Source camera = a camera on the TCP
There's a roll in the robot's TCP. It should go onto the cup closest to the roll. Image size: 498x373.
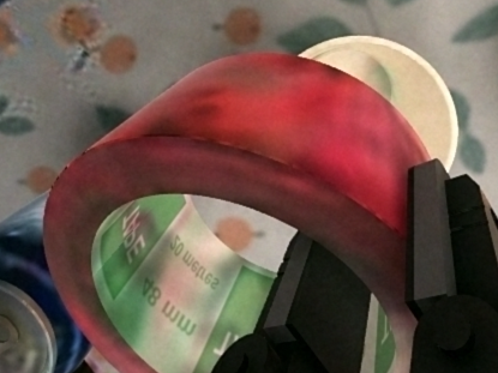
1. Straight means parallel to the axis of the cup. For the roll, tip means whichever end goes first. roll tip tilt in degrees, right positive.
11
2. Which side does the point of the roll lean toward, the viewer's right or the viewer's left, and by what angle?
The viewer's right, 11°
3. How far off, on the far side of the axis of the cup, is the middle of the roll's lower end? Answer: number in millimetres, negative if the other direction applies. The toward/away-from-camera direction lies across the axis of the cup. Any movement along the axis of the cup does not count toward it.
16.0
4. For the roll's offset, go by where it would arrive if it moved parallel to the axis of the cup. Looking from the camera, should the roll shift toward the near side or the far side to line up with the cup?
Near side
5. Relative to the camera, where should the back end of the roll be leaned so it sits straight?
Toward the camera
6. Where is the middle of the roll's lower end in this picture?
x=284, y=195
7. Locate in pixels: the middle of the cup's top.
x=357, y=135
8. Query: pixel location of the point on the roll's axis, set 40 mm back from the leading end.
x=237, y=299
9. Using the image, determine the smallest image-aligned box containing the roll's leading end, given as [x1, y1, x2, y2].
[149, 53, 441, 305]
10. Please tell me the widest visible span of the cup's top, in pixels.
200 px
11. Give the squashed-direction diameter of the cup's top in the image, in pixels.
191 px
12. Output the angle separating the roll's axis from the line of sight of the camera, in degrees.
44°
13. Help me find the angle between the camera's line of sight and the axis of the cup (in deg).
19°
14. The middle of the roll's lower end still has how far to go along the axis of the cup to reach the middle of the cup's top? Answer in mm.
19.5 mm
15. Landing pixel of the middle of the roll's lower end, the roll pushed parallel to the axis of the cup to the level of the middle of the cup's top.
x=289, y=172
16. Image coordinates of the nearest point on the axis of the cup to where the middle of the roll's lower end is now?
x=362, y=154
